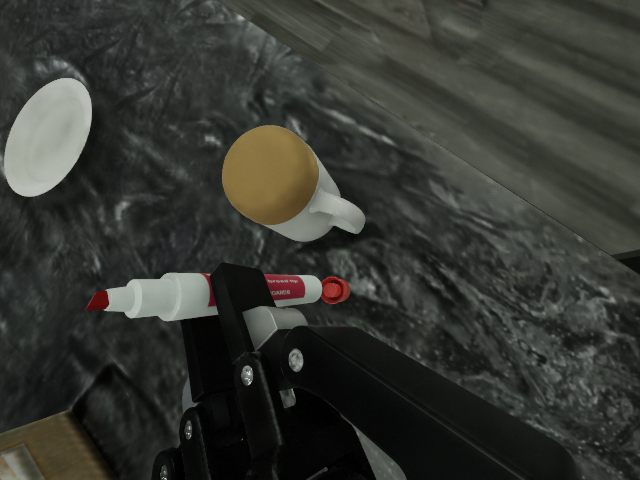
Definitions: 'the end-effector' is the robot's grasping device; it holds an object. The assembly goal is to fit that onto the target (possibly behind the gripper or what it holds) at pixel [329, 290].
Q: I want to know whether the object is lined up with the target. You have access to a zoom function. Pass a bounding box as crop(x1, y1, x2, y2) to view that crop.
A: crop(250, 230, 350, 330)
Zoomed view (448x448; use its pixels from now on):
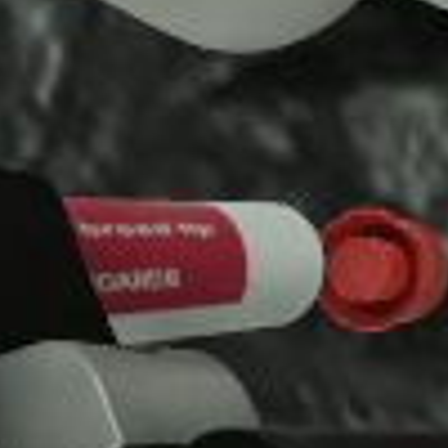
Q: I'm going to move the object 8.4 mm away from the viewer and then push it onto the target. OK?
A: Not yet. That move goes the wrong way. Swing the object's tail end 3° toward the top of the picture and 14° toward the viewer, pivoting on its leading end. Move the object 8.4 mm toward the viewer. Then push it straight on.
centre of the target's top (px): x=358, y=269
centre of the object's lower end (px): x=275, y=264
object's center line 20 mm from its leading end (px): x=188, y=268
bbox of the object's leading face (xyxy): [226, 203, 326, 324]
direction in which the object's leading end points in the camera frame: [0.53, 0.12, 0.84]
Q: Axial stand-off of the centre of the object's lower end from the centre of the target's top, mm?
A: Unclear at this size: about 11 to 31 mm. A closer look would help.
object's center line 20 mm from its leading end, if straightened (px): x=222, y=262
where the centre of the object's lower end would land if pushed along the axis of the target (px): x=304, y=264
